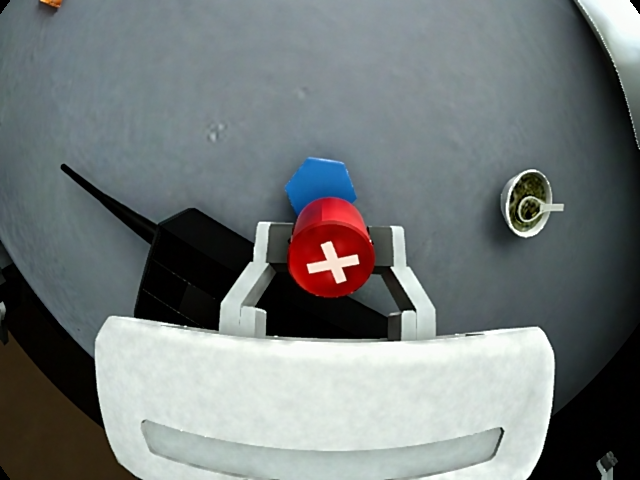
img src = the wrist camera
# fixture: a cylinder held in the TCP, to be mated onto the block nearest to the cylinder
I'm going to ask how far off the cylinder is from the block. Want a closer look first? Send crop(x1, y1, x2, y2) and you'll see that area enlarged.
crop(250, 70, 470, 290)
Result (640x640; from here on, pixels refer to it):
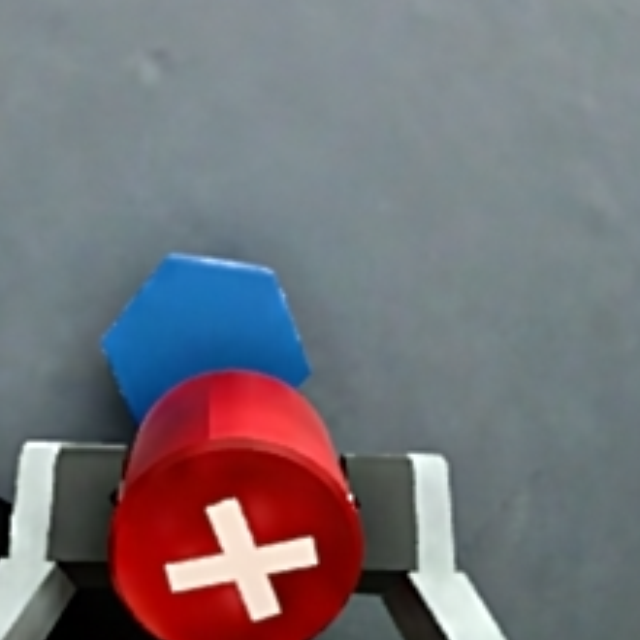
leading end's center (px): (232, 466)
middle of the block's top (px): (206, 356)
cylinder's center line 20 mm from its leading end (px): (234, 522)
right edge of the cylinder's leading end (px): (331, 467)
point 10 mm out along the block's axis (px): (206, 367)
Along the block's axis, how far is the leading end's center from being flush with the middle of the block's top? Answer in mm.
Unclear when looking along the axis: about 0 to 9 mm. A look from the side would help.
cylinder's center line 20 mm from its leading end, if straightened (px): (237, 509)
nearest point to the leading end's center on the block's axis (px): (206, 359)
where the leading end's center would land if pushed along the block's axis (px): (231, 460)
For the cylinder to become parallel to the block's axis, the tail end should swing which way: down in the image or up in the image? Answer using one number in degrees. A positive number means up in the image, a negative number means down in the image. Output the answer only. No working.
5.3
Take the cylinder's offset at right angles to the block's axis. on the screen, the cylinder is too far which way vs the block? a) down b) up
a
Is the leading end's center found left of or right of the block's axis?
right
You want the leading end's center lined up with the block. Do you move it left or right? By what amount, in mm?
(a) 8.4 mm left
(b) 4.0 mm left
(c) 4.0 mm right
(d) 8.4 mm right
b
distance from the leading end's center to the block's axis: 17.0 mm
